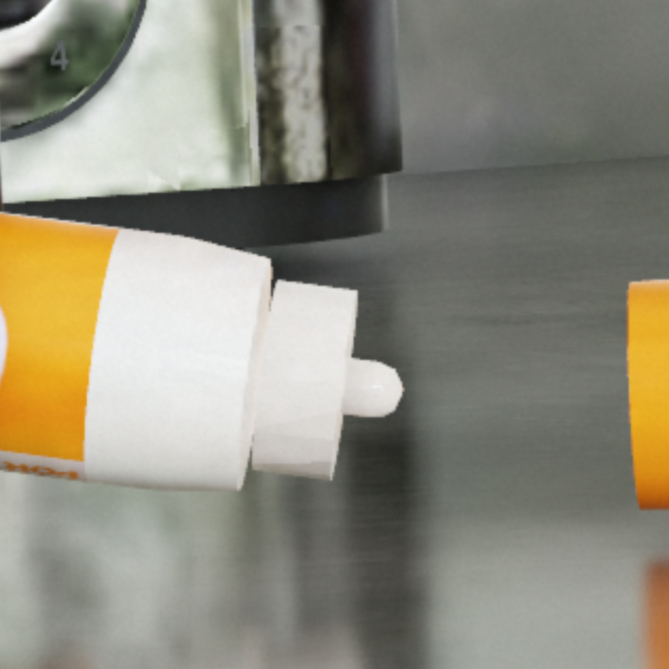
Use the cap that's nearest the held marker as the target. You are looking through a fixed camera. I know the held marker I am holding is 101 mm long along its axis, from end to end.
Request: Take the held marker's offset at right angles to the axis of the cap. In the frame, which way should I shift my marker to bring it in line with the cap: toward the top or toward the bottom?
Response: bottom
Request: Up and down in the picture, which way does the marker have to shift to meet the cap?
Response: Down
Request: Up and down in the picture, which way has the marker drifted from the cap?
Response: Up
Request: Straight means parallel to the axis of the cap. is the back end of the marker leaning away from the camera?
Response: no
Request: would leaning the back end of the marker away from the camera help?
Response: yes
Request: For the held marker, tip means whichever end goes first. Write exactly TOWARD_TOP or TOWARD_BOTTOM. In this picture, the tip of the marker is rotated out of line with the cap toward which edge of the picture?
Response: TOWARD_BOTTOM
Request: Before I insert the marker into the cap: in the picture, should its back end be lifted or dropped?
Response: Dropped
